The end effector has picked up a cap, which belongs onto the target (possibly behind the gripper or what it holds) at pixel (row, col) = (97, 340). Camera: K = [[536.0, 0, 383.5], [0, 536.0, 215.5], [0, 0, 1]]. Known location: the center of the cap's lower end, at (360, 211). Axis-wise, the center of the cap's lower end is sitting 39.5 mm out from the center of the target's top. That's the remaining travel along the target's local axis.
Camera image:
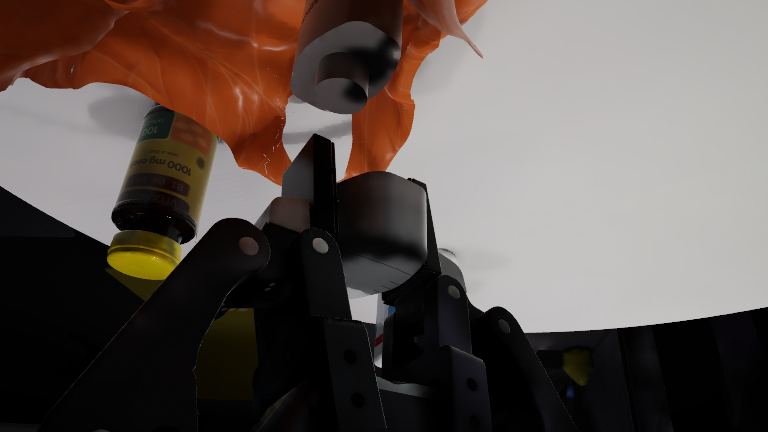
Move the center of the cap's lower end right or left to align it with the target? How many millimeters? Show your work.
Leading end at (360, 211), target at (340, 97)
Gap along the axis ≈ 39.5 mm
Pushed straight on, it lands at (368, 112)
Its miss has a component of 29.3 px right
Scale that way ≈ 2.95 px/mm
Offset = 29.3 / 2.95 = 9.9 mm
Final answer: left, 9.9 mm
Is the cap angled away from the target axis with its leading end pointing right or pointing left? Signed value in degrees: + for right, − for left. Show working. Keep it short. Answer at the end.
Leading end at (360, 211)
20 mm back along its center line: (357, 270)
If it were straight, that would be at (356, 271)
The difference has a component of 1.2 px right
At about 3.45 px/mm, that's 1.2 / 3.45 = 0.3 mm
Its back end leans asin(0.3 / 20) = 1° that way, so its leading end points left
Final answer: -1
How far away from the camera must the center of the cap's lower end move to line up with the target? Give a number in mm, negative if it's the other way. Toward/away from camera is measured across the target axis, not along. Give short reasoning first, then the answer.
Leading end at (360, 211), target at (340, 97)
Gap along the axis ≈ 39.5 mm
Pushed straight on, it lands at (368, 112)
Its miss has a component of 12.1 px away from the camera
Scale that way ≈ 1.96 px/mm
Offset = 12.1 / 1.96 = 6.2 mm
Final answer: -6.2
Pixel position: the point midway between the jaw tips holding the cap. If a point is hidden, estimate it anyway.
(356, 178)
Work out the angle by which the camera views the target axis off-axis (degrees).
49 deg
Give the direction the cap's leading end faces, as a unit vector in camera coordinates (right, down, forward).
[0.03, -0.86, 0.52]
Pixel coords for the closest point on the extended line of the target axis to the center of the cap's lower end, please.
(329, 198)
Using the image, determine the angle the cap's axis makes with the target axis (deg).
2 deg
